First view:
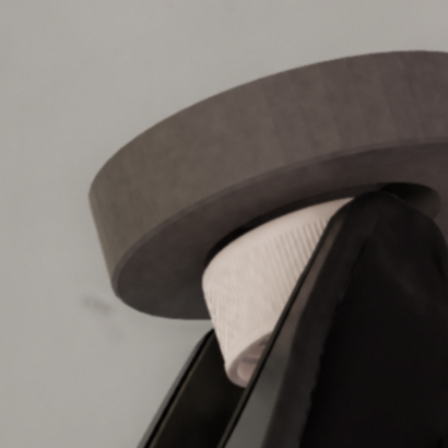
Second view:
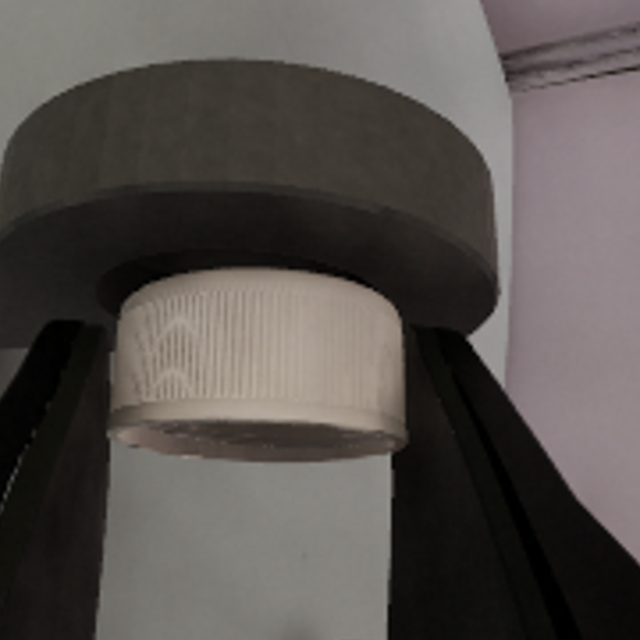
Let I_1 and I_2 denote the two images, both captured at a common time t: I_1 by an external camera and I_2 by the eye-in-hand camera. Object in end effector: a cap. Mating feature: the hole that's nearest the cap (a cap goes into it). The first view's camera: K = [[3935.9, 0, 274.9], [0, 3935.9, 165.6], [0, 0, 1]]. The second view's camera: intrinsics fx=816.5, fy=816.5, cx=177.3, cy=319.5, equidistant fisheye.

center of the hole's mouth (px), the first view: (323, 234)
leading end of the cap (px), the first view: (306, 242)
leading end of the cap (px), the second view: (260, 311)
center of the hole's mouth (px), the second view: (239, 307)
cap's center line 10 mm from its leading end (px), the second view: (257, 405)
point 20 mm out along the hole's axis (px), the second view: (226, 488)
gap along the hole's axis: 2 mm
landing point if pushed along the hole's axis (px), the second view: (261, 294)
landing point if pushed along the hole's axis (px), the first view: (302, 229)
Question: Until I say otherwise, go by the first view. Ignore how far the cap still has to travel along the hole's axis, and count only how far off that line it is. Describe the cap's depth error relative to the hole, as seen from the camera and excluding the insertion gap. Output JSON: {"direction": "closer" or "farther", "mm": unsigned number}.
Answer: {"direction": "closer", "mm": 5}
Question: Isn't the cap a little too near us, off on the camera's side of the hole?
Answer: Yes
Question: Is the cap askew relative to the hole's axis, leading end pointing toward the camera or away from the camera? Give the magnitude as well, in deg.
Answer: away, 0.3°
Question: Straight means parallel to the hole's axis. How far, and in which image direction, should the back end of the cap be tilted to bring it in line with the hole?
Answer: 2.4° to the left
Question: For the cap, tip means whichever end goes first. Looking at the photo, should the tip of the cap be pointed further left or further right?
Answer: It should be pointed further right.
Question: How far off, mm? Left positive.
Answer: 2 mm
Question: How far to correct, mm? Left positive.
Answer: -2 mm
